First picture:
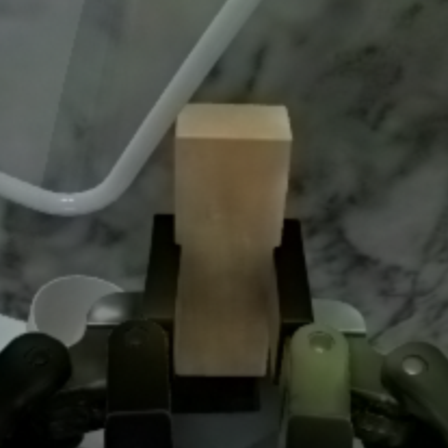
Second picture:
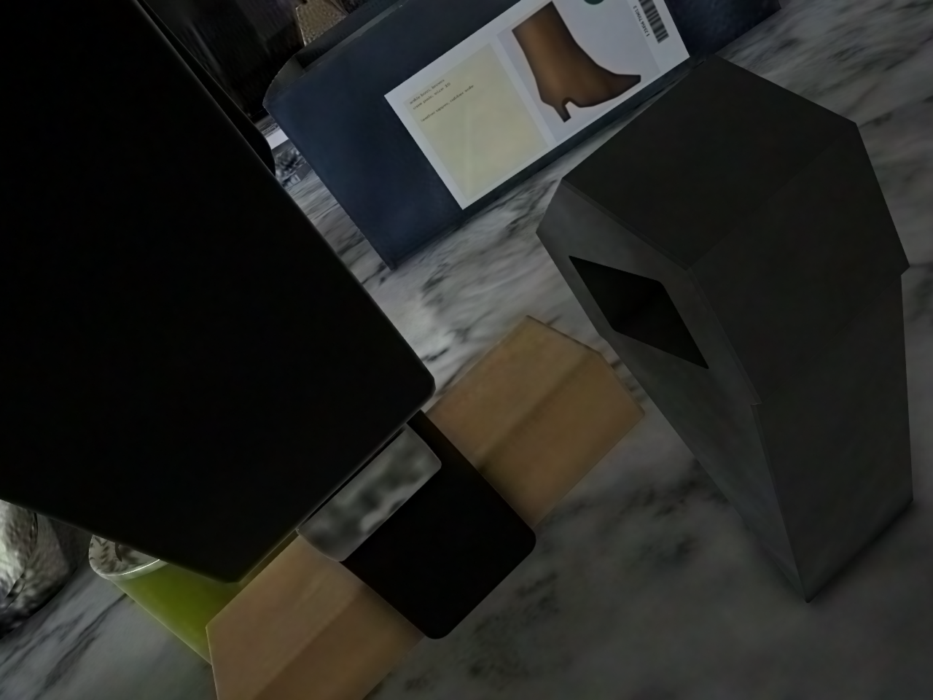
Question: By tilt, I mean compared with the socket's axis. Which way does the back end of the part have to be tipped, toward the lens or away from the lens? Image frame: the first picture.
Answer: Toward the lens

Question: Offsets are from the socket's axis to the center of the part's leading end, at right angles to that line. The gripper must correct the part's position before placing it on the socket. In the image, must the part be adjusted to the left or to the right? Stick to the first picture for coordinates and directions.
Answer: To the left

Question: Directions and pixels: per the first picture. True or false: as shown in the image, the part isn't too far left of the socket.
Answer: True

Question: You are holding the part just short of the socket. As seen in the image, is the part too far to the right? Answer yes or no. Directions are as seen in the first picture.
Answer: Yes

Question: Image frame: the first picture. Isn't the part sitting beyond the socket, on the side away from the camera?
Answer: Yes

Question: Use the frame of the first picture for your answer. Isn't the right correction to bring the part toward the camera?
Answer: Yes
